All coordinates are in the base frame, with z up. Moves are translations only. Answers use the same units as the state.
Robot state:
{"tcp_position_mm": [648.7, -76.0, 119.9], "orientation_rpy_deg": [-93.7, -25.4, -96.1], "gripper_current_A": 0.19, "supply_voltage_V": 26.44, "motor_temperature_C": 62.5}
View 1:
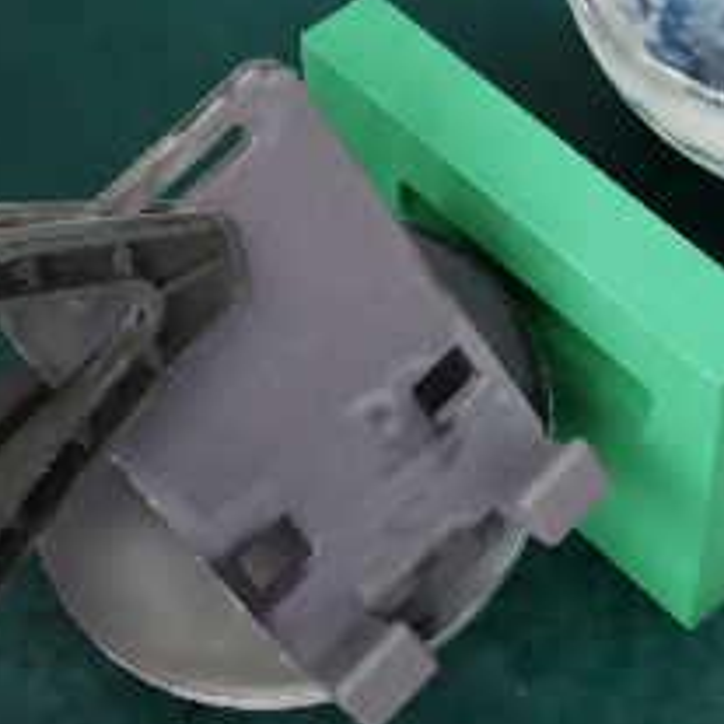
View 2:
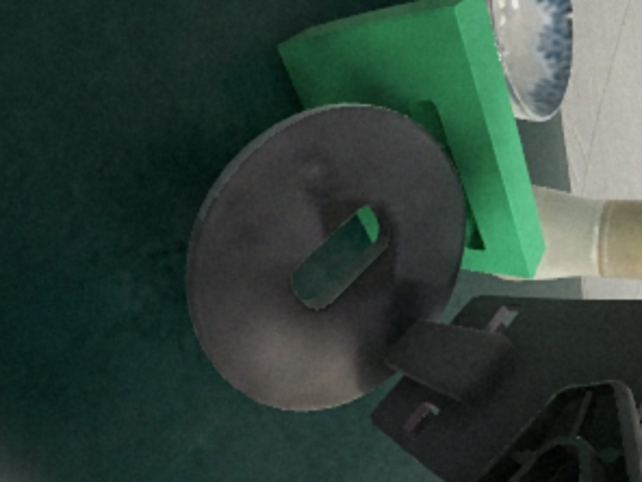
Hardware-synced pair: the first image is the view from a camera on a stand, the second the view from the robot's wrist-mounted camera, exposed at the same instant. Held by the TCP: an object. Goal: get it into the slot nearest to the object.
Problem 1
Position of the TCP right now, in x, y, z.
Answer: [648.7, -76.0, 119.9]
